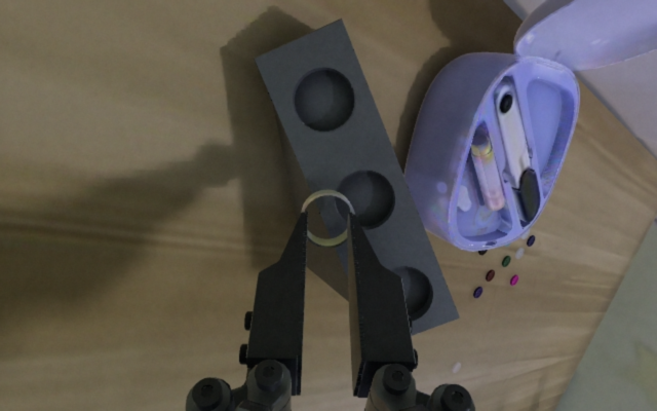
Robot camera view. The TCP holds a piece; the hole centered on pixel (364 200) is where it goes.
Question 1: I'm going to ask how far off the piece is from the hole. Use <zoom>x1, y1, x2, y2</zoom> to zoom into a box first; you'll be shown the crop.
<zoom>230, 100, 460, 330</zoom>
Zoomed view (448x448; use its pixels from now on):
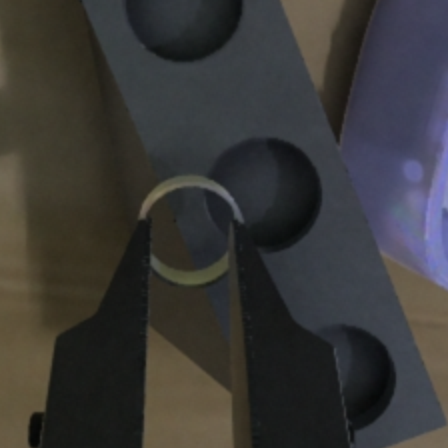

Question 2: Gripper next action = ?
Swing the piece's back end 5° left, pivoting on its leading end. Move the piece 14.4 mm right and 4.5 mm up in the image. Then guide it straight in.
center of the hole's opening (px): (262, 195)
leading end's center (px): (189, 225)
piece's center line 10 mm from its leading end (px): (191, 235)
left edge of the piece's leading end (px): (138, 226)
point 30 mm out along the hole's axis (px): (270, 221)
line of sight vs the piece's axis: 10°
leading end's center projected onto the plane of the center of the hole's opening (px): (191, 217)
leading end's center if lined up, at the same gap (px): (264, 202)
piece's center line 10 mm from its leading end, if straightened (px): (186, 235)
